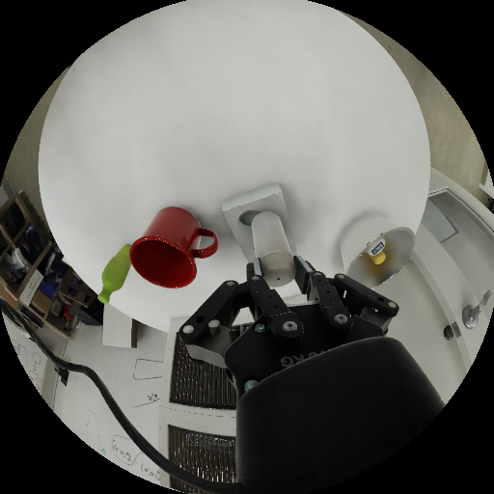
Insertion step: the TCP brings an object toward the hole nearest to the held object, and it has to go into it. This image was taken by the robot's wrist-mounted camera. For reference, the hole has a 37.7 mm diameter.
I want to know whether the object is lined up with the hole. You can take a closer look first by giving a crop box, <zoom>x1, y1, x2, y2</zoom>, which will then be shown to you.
<zoom>200, 190, 300, 290</zoom>
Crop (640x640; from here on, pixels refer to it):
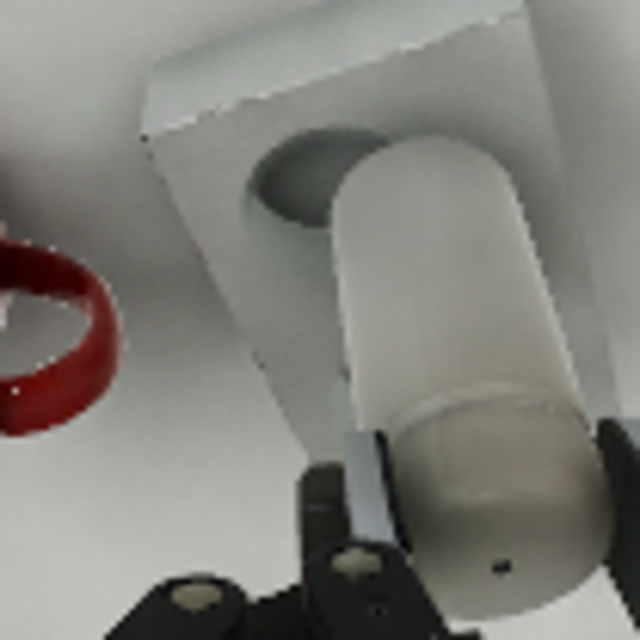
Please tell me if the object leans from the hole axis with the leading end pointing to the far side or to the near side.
Near side
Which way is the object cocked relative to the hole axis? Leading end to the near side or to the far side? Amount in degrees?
4 degrees to the near side
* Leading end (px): (421, 207)
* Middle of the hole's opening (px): (335, 207)
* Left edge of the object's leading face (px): (332, 223)
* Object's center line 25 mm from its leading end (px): (440, 290)
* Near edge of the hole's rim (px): (319, 127)
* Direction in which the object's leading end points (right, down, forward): [-0.06, -0.71, 0.70]
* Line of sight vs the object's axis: 38 degrees
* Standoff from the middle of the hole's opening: 1.7 mm
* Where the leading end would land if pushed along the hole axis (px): (420, 203)
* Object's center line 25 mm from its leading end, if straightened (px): (438, 283)
